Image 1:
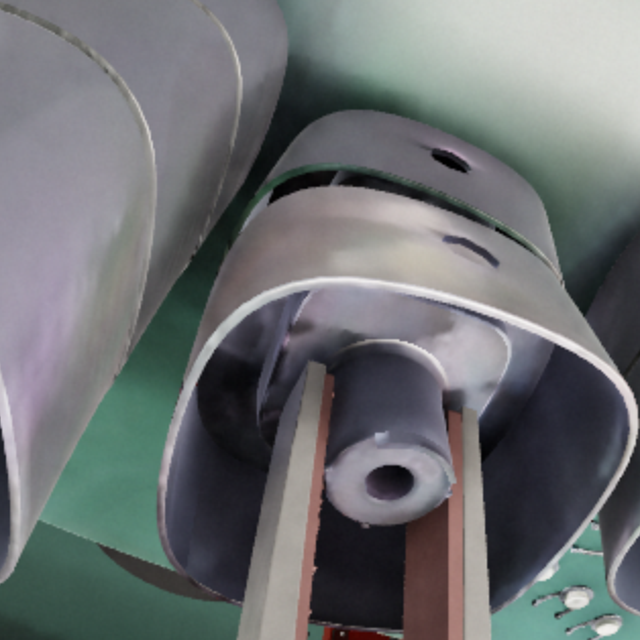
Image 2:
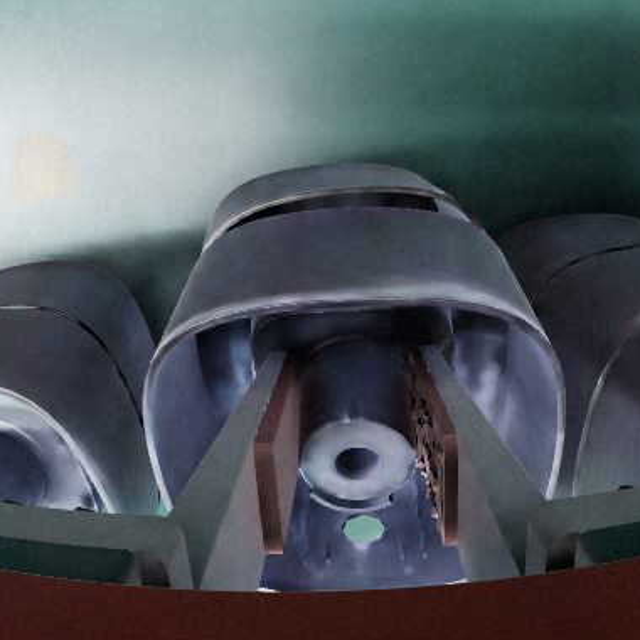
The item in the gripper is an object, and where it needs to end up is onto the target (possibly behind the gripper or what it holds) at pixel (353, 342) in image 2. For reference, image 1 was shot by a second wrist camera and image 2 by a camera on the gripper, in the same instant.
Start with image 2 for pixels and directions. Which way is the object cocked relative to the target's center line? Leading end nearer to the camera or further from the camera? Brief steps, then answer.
Leading end at (353,359)
30 mm back along its center line: (356,439)
If it were straight, that would be at (375,420)
The difference has a component of 12.4 px further from the camera
At about 3.94 px/mm, that's 12.4 / 3.94 = 3.1 mm
Its back end leans asin(3.1 / 30) = 6° that way, so its leading end points nearer to the camera
Answer: Nearer
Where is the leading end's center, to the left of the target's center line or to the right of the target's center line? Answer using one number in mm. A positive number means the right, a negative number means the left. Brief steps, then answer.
Leading end at (353,359), target at (353,342)
Gap along the axis ≈ 10.1 mm
Pushed straight on, it lands at (347,342)
Its miss has a component of 5.2 px to the left
Scale that way ≈ 3.79 px/mm
Offset = 5.2 / 3.79 = 1.4 mm
Answer: -1.4
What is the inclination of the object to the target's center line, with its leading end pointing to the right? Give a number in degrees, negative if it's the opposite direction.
10
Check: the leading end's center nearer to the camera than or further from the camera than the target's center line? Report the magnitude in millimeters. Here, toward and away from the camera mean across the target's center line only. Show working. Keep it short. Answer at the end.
Image 2: leading end at (353,359), target at (353,342)
Image 1: leading end at (374,367), target at (374,338)
Let g be the gap along the axis, d the offset away from image 2's camera, and s the offset to the right in image 2
s ≈ -1.4 mm
In image 2 it looks 3.9 mm out along the axis: 0.44 g + 0.9 d + 0.01 s = 3.9
In image 1 it looks 6.4 mm out along the axis: 0.6 g - 0.8 d + 0.02 s = 6.4
Solving: g = 10.0 mm, d = -0.5 mm
Answer: 0.5 mm nearer
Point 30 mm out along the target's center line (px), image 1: (357,425)
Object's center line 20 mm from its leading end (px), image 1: (381,422)
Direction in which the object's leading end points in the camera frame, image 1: [-0.11, -0.61, 0.78]
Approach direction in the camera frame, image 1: [0.07, -0.67, 0.74]
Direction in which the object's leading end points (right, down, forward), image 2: [-0.07, -0.39, 0.92]
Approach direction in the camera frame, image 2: [-0.20, -0.24, 0.95]
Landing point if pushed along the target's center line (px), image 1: (379,341)
